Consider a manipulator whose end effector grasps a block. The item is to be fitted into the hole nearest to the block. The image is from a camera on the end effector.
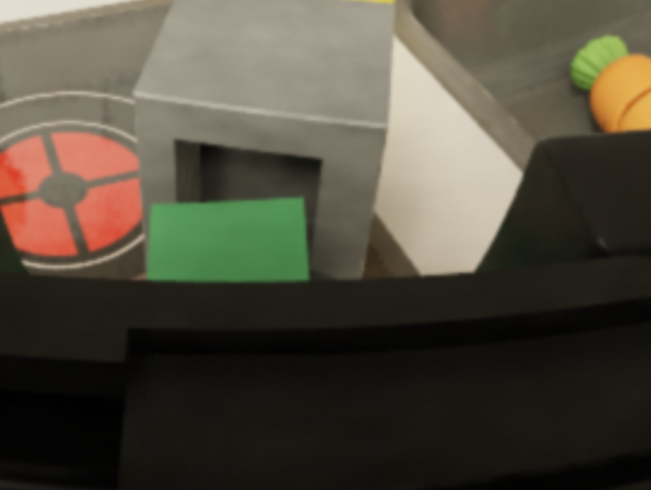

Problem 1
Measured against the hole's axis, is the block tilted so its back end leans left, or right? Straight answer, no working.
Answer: Right
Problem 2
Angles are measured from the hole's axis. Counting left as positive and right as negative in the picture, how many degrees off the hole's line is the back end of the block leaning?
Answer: -12.3°
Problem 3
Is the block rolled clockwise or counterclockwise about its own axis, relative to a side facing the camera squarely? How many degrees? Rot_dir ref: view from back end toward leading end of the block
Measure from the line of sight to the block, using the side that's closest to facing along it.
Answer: 4.4° counterclockwise
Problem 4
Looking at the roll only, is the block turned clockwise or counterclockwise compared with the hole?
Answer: Counterclockwise
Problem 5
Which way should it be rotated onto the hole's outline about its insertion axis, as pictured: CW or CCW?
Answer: CW
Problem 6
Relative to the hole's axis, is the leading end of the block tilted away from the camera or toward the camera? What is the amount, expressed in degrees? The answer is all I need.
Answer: 10.6° toward
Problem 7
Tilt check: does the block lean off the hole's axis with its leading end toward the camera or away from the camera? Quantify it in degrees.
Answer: 10.6° toward
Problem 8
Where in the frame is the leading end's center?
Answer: (236, 253)
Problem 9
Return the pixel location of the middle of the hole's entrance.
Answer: (244, 221)
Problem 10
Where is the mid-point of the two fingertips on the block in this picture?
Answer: (226, 290)
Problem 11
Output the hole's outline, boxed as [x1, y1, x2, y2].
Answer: [174, 138, 322, 291]
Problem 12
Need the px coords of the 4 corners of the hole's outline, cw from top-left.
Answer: (174, 138), (322, 158), (306, 291), (179, 272)
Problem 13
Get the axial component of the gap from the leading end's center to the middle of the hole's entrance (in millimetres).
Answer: 8.8
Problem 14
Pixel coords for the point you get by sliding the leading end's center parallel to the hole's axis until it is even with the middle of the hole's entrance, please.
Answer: (244, 220)
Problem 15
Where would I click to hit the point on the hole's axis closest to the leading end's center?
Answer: (236, 254)
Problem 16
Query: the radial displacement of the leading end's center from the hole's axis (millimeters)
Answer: 0.3
